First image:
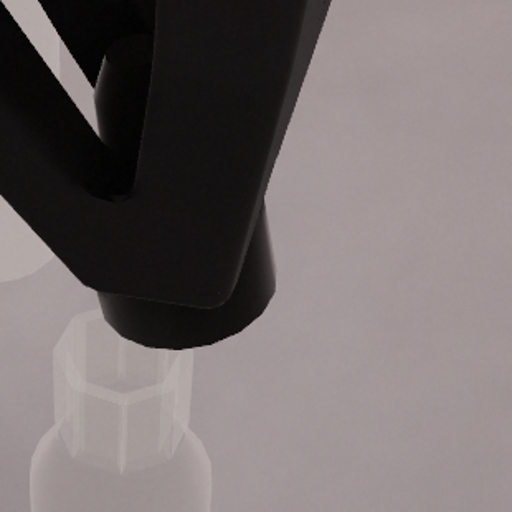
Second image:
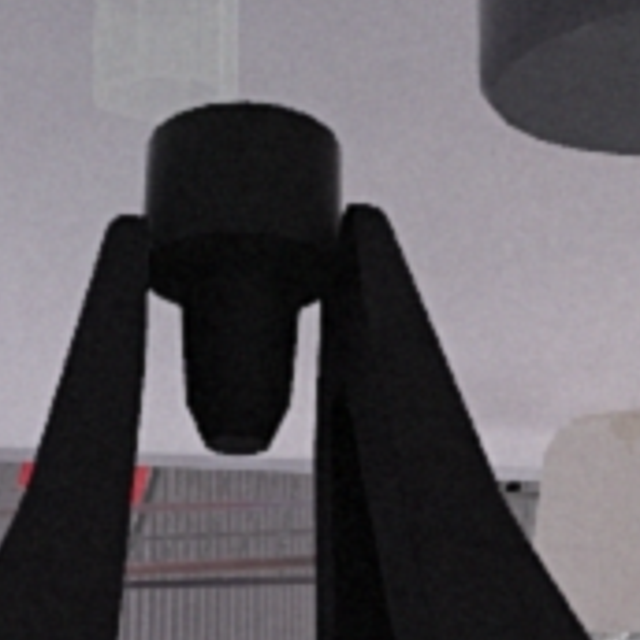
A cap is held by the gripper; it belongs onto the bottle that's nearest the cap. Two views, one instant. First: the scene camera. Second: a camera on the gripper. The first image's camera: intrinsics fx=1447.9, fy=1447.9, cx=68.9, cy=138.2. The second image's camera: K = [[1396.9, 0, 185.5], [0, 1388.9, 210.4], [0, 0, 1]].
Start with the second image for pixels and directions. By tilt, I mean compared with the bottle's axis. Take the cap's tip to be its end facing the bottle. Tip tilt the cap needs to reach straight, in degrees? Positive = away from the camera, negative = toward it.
-12°
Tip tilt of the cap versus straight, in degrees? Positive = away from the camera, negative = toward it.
+12°
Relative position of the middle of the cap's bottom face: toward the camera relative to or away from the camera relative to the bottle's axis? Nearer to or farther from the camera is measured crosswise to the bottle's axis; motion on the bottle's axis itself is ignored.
away
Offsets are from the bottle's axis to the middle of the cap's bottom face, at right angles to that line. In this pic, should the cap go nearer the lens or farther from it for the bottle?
Nearer
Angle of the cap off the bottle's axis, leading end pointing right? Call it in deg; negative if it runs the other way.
0
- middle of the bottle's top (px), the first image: [123, 350]
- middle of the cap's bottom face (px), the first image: [187, 286]
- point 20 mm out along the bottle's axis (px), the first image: [125, 201]
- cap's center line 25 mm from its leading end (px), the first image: [144, 85]
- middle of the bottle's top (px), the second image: [165, 98]
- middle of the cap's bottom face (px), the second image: [243, 151]
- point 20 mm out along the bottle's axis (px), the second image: [160, 309]
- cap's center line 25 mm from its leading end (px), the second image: [241, 400]
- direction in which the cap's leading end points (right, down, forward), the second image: [0.02, -0.89, 0.46]
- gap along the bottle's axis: 3.6 mm
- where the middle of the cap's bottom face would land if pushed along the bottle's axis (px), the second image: [243, 115]
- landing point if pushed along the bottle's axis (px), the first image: [185, 311]
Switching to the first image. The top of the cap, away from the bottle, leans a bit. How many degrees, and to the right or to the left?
11° to the left
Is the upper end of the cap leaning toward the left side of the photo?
Yes
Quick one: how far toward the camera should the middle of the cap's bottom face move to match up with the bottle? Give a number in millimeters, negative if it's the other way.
5.9
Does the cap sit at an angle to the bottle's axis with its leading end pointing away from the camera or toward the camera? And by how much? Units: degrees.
toward, 3°
